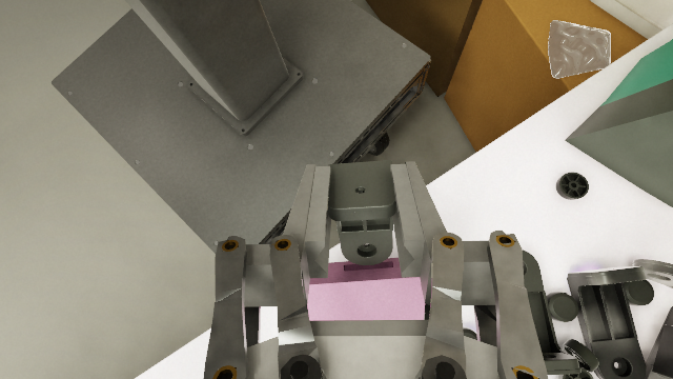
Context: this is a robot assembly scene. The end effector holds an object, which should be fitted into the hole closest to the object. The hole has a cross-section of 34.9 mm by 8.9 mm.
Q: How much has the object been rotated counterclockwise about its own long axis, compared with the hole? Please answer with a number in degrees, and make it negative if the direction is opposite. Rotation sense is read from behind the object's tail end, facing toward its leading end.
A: -2
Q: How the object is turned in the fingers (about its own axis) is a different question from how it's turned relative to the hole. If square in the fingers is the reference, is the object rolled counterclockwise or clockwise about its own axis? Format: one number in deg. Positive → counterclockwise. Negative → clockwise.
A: 0
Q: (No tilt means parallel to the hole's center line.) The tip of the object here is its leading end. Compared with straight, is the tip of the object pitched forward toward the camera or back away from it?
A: The tip is pitched back away from the camera.
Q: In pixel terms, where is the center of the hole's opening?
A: x=368, y=266
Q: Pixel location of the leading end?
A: x=368, y=261
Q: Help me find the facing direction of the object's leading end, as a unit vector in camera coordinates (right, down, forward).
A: [0.11, 0.77, 0.63]
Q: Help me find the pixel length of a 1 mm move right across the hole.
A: 1.4
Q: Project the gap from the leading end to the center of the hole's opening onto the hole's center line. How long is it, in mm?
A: 3.5 mm
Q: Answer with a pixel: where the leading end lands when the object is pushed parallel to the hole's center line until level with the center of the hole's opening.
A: x=368, y=266
